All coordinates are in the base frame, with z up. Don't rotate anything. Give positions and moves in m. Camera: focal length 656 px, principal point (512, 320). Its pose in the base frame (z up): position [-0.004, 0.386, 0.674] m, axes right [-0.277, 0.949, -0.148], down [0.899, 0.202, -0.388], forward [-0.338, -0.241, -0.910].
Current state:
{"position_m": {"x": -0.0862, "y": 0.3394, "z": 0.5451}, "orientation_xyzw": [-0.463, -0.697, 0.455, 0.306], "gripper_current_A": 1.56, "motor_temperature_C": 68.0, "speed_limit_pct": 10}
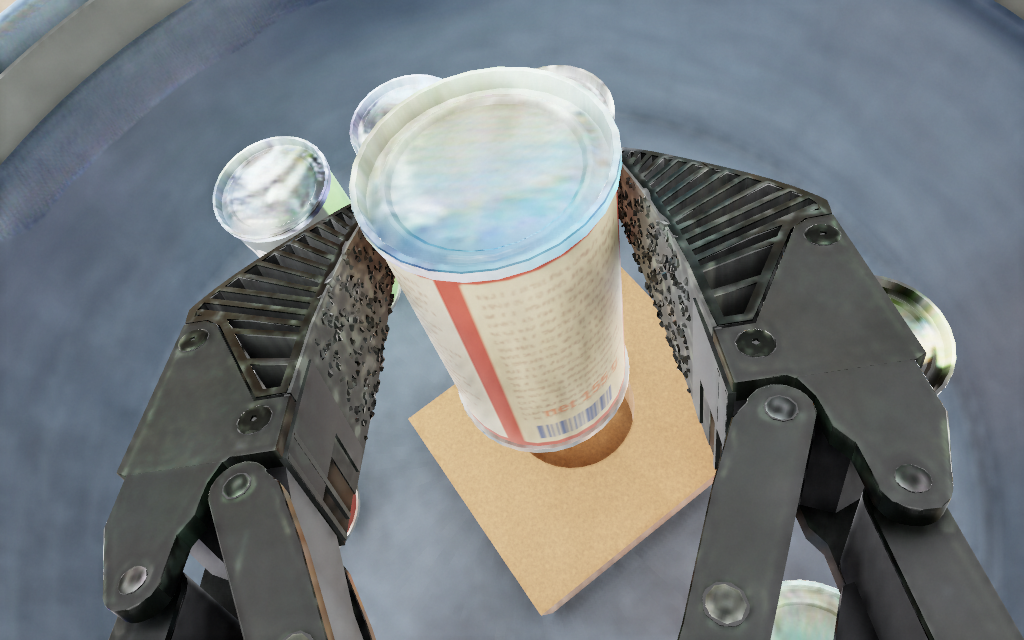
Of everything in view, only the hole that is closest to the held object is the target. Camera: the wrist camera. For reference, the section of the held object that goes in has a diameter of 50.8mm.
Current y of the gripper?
0.3394
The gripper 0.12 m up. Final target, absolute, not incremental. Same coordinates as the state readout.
{"x": -0.0862, "y": 0.3394, "z": 0.6651}
